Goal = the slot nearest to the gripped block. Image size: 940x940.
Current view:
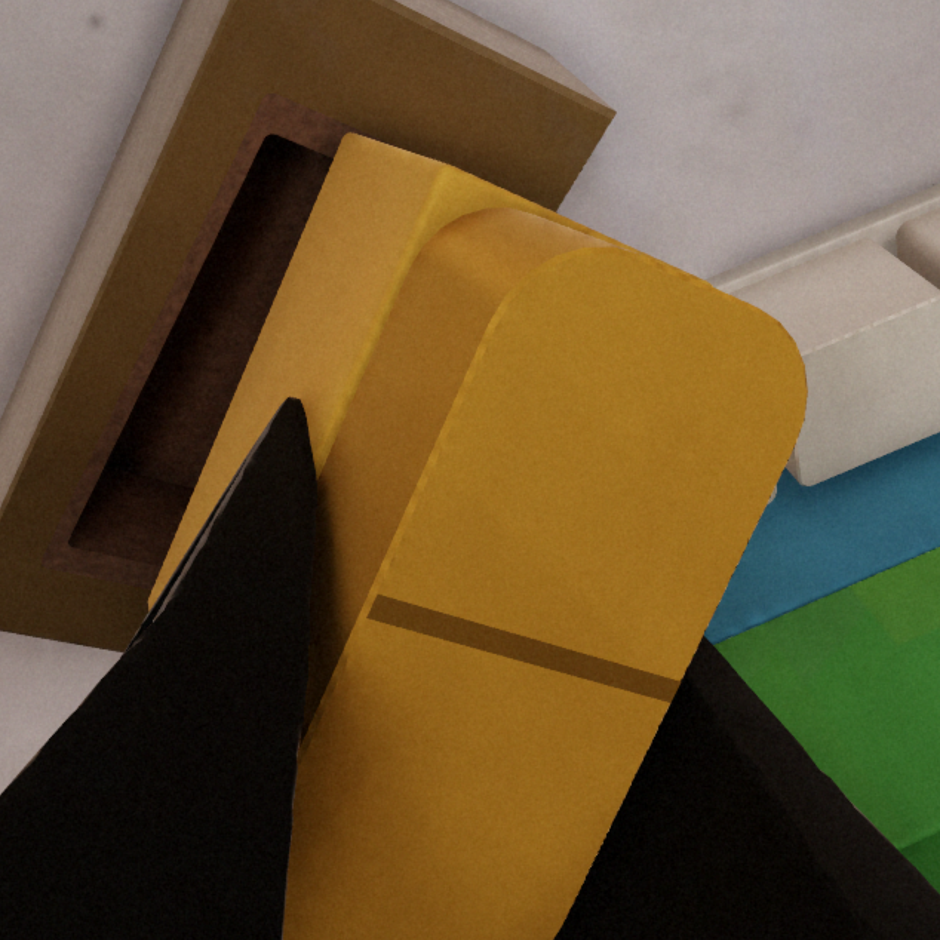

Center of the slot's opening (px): (273, 390)
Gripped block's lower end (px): (354, 413)
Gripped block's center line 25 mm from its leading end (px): (410, 488)
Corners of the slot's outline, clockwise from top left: (267, 131), (493, 225), (278, 592), (65, 546)
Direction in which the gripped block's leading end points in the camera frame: [-0.28, -0.23, 0.93]
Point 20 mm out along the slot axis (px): (299, 486)
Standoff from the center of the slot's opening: 10.8 mm
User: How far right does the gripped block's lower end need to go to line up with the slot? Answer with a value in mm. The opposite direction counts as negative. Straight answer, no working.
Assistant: -8.8
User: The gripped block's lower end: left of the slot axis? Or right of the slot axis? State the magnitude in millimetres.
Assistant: 8.8 mm right
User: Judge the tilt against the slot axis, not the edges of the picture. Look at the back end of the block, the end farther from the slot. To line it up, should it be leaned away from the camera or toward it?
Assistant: Away
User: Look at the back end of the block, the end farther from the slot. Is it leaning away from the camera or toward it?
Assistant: Toward it
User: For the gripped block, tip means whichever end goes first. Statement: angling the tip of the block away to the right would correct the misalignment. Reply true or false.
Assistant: true
